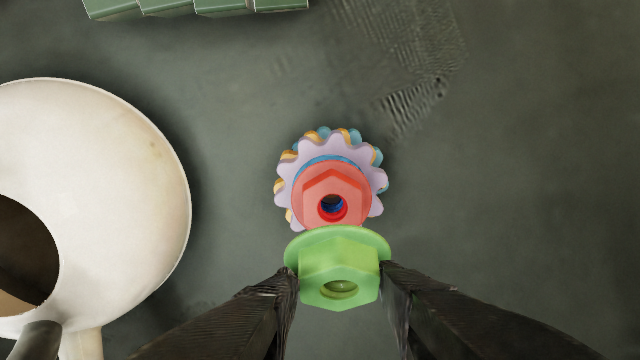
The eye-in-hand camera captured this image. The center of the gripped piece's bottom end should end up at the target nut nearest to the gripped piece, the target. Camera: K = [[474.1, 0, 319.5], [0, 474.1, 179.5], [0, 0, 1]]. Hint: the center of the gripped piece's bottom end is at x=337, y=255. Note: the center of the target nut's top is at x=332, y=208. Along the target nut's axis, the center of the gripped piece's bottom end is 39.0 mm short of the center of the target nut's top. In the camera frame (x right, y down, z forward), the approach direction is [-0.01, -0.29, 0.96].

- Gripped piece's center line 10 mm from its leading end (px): x=338, y=282
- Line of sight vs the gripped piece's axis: 56°
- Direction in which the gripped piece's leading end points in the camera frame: [-0.02, -0.73, 0.68]
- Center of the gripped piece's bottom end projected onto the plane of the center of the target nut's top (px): x=332, y=212
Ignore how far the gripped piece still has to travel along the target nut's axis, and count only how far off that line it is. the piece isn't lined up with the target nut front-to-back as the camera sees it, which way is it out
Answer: back, away from the camera
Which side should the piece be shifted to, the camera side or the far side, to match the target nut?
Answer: The camera side, 2 mm.
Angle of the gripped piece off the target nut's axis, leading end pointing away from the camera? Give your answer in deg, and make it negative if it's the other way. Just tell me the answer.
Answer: -30
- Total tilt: 30°
